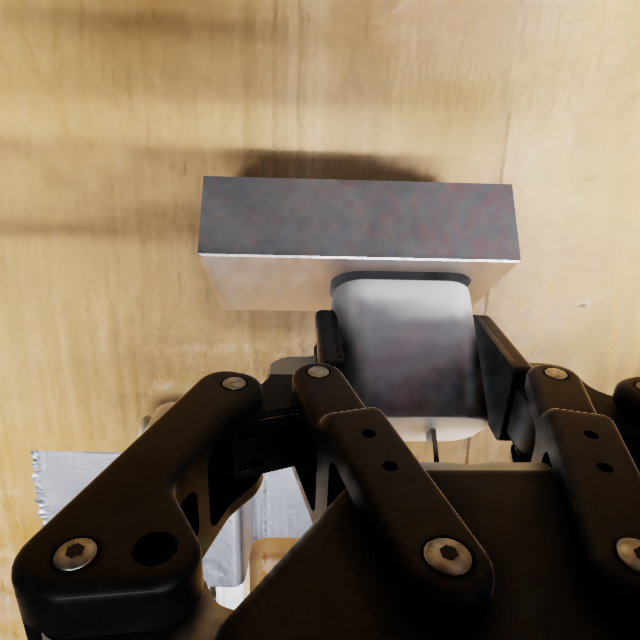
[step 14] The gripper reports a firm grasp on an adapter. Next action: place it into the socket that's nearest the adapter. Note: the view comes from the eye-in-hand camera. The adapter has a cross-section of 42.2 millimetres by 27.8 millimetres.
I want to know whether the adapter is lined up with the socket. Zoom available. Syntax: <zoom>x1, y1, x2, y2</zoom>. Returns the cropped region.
<zoom>180, 220, 450, 490</zoom>
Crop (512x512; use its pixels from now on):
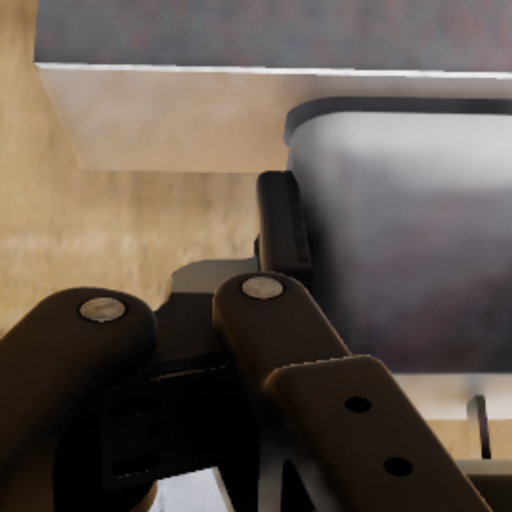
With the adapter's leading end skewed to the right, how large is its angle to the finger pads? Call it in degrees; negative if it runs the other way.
0
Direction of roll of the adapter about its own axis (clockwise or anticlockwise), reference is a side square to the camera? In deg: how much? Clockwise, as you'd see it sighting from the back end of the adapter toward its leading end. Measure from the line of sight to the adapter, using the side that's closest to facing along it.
13° clockwise
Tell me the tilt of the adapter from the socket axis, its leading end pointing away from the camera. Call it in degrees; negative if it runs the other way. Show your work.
If it were straight, the adapter would be seen about 71° from end-on
It's seen about 62° from end-on
Its back end leans 71 - 62 = 9° nearer to the camera, so its leading end points further from the camera
Final answer: 9
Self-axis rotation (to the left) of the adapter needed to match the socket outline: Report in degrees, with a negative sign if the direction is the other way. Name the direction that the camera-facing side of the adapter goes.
1
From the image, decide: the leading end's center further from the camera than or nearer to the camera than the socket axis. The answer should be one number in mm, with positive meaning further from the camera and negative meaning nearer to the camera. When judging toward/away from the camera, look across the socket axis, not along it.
-0.4
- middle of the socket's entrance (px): x=412, y=130
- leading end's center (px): x=413, y=153
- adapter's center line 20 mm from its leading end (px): x=422, y=263
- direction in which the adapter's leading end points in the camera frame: [-0.01, -0.90, 0.44]
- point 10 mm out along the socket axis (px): x=414, y=186
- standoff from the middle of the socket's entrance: 4.3 mm
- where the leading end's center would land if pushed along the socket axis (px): x=412, y=129
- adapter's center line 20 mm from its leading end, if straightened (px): x=418, y=269
